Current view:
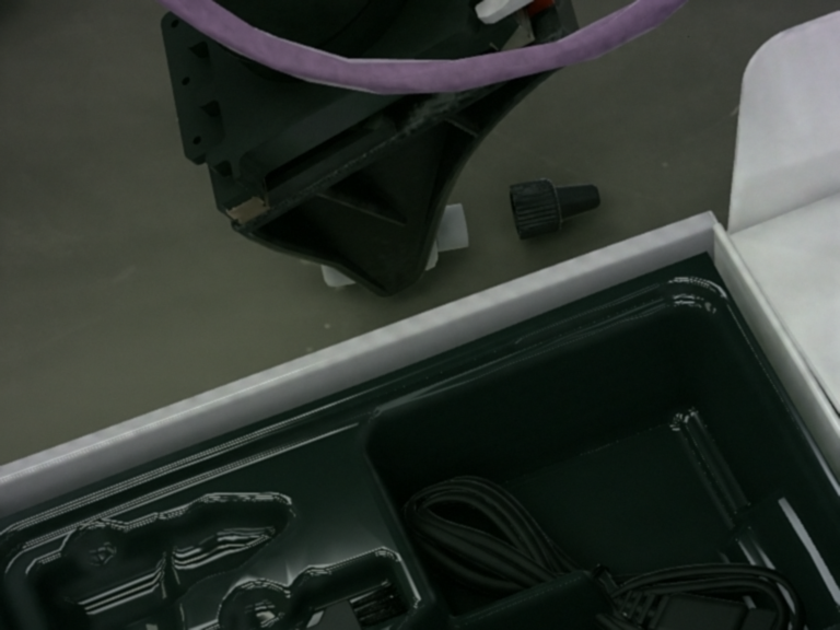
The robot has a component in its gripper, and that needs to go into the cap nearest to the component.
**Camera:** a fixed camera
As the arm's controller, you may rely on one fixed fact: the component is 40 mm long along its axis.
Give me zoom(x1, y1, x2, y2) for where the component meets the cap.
zoom(400, 150, 540, 290)
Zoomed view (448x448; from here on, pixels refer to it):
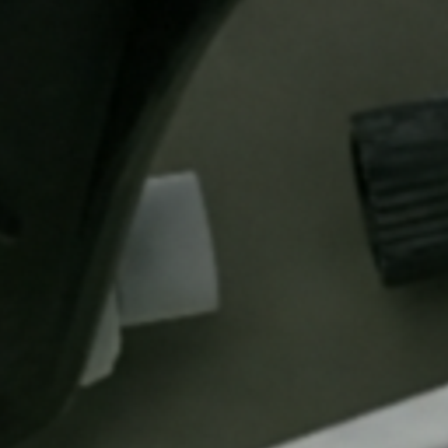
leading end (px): (204,241)
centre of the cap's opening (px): (365,201)
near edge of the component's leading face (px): (210,239)
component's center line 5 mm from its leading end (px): (146,250)
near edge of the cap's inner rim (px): (371,200)
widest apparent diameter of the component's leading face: 137 px
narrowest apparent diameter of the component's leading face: 12 px
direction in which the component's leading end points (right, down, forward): [0.98, -0.17, 0.07]
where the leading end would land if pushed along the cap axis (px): (374,206)
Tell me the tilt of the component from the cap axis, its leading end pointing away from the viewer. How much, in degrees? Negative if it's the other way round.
1
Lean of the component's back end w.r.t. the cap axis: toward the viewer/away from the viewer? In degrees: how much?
toward, 1°
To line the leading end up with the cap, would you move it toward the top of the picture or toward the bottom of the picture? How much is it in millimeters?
up, 1 mm
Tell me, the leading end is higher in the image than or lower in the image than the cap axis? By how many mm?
lower, 1 mm
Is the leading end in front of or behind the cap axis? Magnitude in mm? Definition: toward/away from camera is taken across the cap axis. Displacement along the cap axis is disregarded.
Can't tell exactly from this view: probably between 13 mm in front and 3 mm behind. A closer look or another angle would help.
